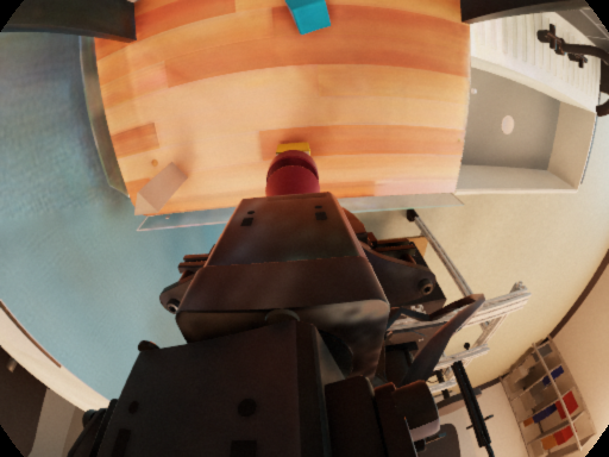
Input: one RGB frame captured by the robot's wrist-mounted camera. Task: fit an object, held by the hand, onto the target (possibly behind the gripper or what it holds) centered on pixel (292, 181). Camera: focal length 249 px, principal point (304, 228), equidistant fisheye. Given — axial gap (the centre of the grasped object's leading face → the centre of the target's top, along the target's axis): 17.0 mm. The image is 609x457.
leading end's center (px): (292, 191)
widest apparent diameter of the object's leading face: 54 px
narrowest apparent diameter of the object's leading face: 50 px
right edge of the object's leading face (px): (320, 191)
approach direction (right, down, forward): [-0.04, -0.55, 0.83]
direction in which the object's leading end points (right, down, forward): [-0.05, -0.53, 0.85]
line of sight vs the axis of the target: 23 degrees
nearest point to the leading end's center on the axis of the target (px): (292, 190)
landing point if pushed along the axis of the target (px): (292, 181)
